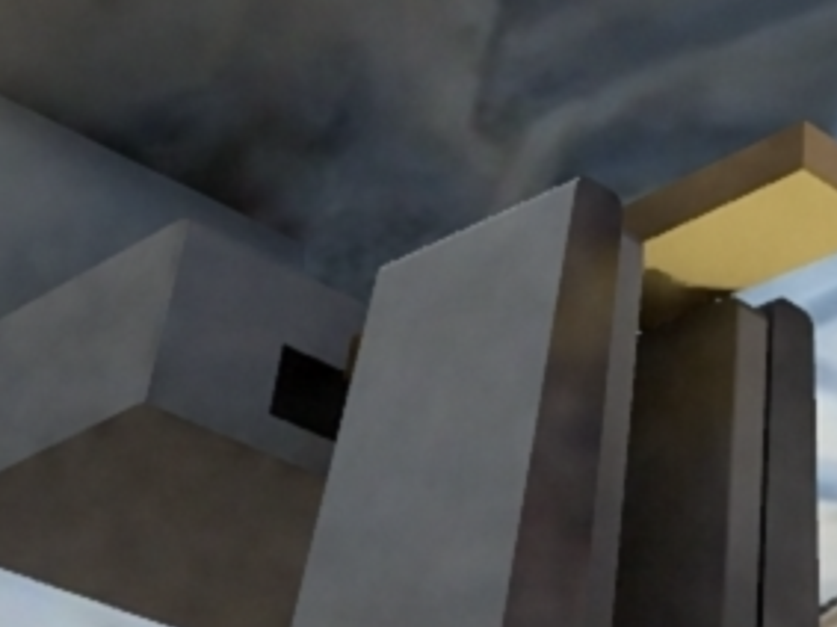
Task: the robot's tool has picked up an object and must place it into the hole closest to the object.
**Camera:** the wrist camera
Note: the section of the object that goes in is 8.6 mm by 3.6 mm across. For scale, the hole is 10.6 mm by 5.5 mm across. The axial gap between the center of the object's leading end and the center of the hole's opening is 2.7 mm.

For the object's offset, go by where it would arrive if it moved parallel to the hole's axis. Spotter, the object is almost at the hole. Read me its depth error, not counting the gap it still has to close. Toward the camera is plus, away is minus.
-3.1 mm
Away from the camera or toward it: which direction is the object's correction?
Toward the camera.
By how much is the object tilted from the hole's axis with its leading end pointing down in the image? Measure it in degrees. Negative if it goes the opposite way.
-1
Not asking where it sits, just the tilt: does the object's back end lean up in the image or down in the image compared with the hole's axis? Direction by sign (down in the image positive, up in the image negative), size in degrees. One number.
1
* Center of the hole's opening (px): (332, 403)
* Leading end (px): (384, 378)
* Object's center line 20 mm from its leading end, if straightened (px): (569, 293)
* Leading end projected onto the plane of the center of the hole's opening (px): (361, 388)
